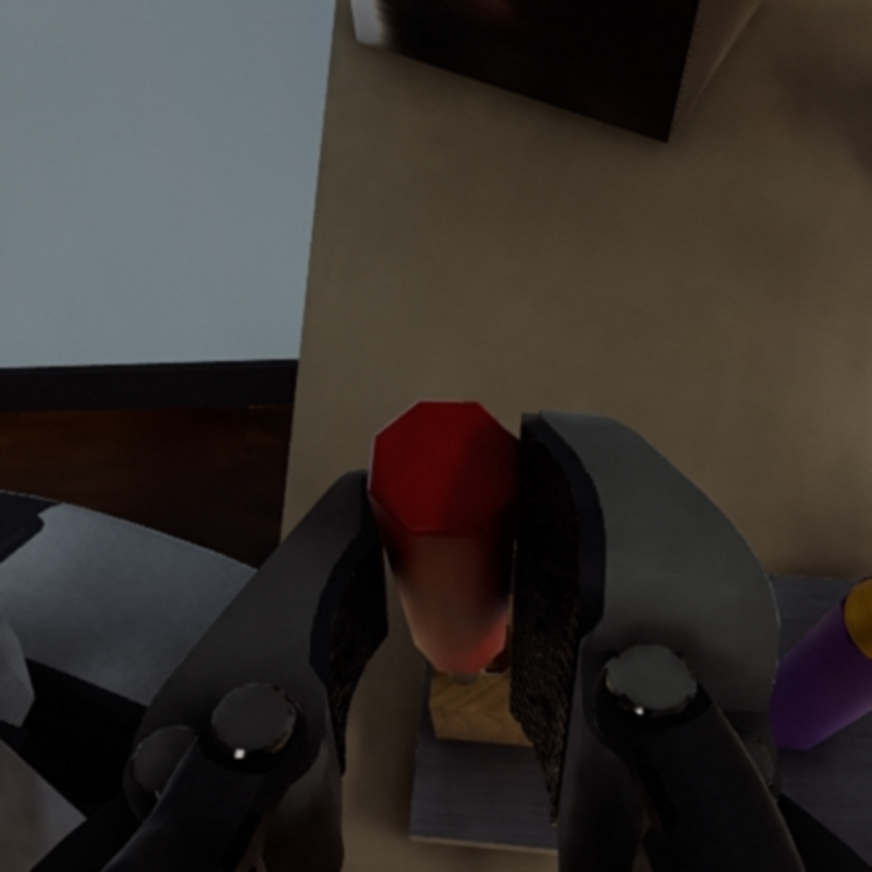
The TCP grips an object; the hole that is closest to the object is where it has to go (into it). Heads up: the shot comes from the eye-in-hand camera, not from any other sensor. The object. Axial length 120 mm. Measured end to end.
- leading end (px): (464, 668)
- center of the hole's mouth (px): (495, 650)
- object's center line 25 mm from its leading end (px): (461, 645)
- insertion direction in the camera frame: [0.05, 0.52, 0.85]
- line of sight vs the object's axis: 11°
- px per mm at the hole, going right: 4.0
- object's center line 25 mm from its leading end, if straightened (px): (461, 636)
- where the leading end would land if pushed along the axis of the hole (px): (464, 669)
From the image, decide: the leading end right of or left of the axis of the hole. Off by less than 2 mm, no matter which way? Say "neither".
left
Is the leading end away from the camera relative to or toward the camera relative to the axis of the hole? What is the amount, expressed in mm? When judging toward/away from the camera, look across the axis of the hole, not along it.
5 mm toward
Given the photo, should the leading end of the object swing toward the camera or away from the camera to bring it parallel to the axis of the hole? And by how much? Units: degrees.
5° toward
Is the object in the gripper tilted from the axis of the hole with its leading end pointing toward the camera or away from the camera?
away
